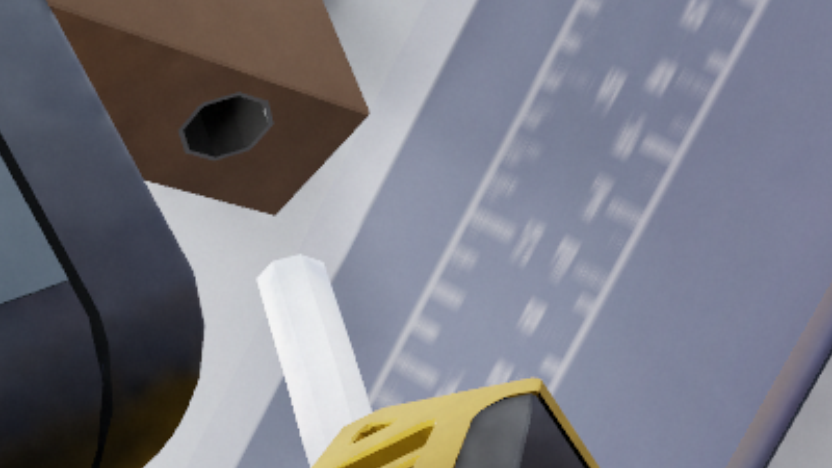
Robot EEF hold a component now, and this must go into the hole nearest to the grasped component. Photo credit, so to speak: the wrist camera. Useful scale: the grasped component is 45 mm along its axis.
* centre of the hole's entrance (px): (226, 127)
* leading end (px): (292, 278)
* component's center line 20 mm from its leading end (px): (328, 417)
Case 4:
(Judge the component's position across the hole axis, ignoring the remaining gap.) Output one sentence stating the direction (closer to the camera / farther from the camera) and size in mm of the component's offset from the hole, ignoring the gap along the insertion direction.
The component is 5 mm closer to the camera.
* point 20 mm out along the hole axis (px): (268, 246)
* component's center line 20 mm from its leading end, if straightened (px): (343, 422)
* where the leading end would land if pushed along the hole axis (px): (228, 98)
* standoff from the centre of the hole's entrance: 29 mm
